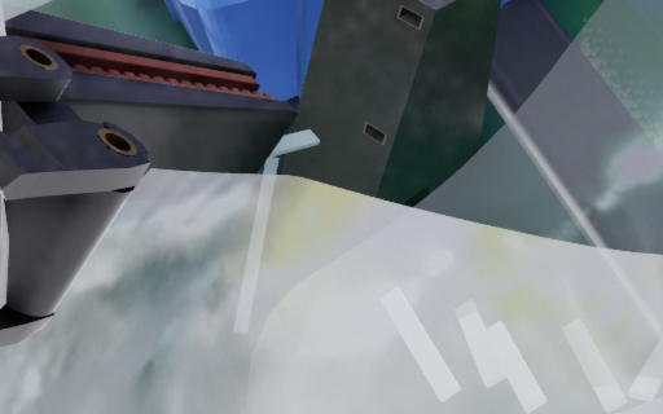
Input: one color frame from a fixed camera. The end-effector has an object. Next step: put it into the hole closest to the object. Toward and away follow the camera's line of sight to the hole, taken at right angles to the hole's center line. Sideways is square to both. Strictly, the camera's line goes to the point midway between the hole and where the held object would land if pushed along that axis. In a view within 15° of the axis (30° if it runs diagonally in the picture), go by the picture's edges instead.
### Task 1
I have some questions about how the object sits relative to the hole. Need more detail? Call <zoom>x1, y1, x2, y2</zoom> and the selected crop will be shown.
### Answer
<zoom>250, 30, 420, 200</zoom>
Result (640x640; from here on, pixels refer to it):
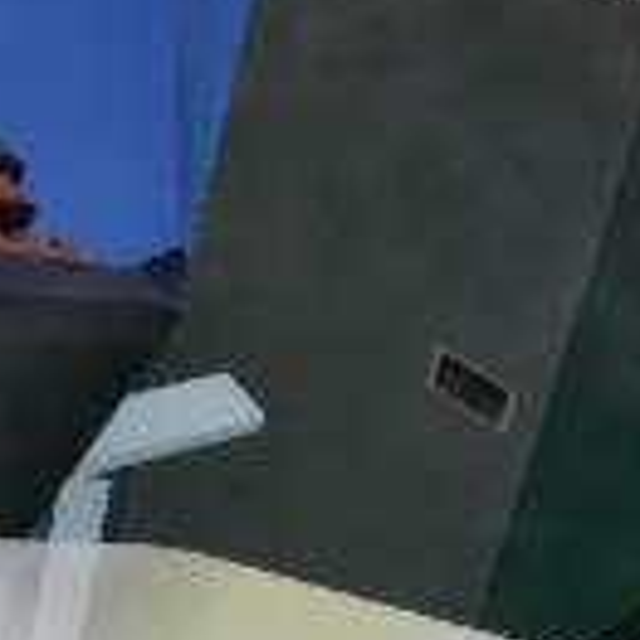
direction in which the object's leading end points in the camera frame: [0.61, -0.21, 0.77]
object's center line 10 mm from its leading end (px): (146, 425)
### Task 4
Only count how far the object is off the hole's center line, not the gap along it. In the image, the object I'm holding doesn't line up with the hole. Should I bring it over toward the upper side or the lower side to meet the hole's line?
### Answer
lower
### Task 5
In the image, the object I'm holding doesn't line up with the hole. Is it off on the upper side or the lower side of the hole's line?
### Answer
upper
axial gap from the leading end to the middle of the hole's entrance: 20.9 mm
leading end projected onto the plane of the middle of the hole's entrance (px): (416, 300)
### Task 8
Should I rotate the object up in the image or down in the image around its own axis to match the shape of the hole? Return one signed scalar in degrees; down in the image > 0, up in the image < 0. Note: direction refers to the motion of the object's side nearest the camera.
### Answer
-14.6
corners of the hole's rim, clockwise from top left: (442, 351), (510, 392), (499, 427), (432, 386)
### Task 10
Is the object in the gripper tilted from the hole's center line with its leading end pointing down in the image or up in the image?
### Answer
down
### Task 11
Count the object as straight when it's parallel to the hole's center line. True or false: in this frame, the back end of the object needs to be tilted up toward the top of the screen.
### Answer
False
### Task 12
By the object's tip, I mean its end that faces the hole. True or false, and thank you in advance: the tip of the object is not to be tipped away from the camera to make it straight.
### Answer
True
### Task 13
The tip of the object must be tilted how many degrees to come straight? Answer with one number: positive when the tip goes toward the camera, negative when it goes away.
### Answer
+5.6°
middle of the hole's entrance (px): (471, 389)
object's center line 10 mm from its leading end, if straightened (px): (149, 454)
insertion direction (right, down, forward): [0.59, -0.40, 0.70]
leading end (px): (241, 401)
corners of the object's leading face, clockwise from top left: (226, 372), (265, 417), (255, 431), (216, 386)
